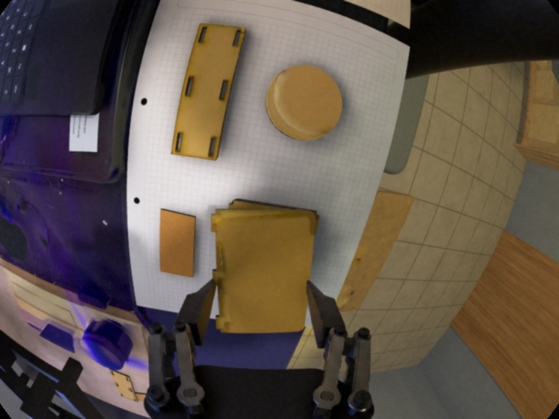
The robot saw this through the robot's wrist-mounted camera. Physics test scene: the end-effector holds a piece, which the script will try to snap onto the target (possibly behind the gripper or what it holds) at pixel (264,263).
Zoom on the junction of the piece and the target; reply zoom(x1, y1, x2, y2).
zoom(90, 80, 340, 330)
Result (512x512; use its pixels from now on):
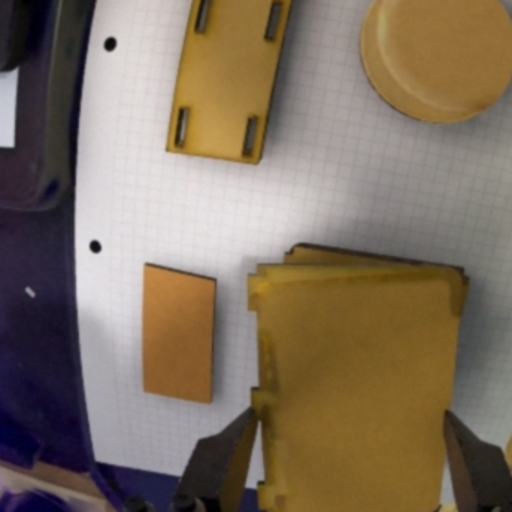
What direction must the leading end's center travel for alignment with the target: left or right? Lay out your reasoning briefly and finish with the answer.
Leading end at (351, 403), target at (357, 376)
Gap along the axis ≈ 23.6 mm
Pushed straight on, it lands at (348, 370)
Its miss has a component of 7.8 px left
Scale that way ≈ 2.42 px/mm
Offset = 7.8 / 2.42 = 3.2 mm
=> Right
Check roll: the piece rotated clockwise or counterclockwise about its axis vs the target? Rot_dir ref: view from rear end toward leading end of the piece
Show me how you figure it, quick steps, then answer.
Across its leading end, its midline runs from (252, 400) to (449, 403)
Matched to the target, that would run from (252, 387) to (446, 415)
So it's rolled about 8° counterclockwise
=> Counterclockwise
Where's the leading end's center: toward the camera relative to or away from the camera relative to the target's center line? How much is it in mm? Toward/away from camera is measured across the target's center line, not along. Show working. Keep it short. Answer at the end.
Leading end at (351, 403), target at (357, 376)
Gap along the axis ≈ 23.6 mm
Pushed straight on, it lands at (348, 370)
Its miss has a component of 6.7 px toward the camera
Scale that way ≈ 2.02 px/mm
Offset = 6.7 / 2.02 = 3.3 mm
=> 3.3 mm toward
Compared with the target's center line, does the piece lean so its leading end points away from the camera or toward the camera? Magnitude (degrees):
11° away
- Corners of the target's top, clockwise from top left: (285, 243), (473, 274), (413, 471), (260, 455)
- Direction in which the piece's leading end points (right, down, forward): [-0.10, -0.16, 0.98]
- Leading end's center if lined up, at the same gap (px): (360, 410)
